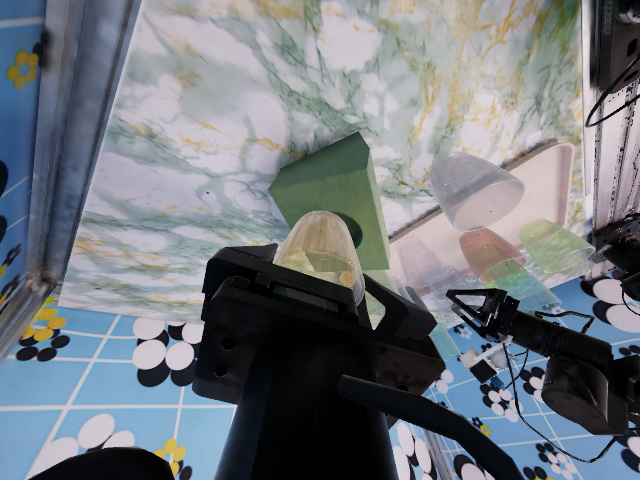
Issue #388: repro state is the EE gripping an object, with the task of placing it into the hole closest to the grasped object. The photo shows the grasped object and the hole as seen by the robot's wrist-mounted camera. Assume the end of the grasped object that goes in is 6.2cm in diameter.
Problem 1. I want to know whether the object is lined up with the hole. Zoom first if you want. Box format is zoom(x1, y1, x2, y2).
zoom(250, 160, 400, 310)
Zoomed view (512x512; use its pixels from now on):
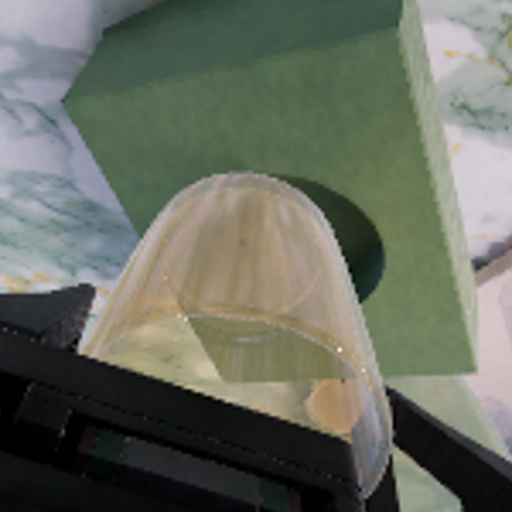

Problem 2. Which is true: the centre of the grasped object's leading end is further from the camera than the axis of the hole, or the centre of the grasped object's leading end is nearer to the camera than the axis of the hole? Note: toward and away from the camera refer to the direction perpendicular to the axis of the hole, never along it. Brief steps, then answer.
Leading end at (243, 250), hole at (282, 254)
Gap along the axis ≈ 13.0 mm
Pushed straight in, it lands at (251, 222)
Its miss has a component of 22.6 px nearer to the camera
Scale that way ≈ 2.21 px/mm
Offset = 22.6 / 2.21 = 10.2 mm
Answer: nearer

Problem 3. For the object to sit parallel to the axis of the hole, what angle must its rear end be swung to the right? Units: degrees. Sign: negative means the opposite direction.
-6

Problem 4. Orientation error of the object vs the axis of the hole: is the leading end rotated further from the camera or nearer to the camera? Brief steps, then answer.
If it were straight, the object would be seen about 46° from end-on
It's seen about 33° from end-on
Its rear end leans 46 - 33 = 13° nearer to the camera, so its leading end points further from the camera
Answer: further

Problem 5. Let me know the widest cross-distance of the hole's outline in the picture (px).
203

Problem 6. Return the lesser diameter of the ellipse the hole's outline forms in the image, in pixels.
142

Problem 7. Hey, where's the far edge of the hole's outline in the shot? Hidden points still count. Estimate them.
(263, 315)

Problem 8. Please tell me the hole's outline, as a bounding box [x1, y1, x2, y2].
[184, 174, 384, 320]

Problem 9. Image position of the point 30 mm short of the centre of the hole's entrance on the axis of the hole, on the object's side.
(265, 323)
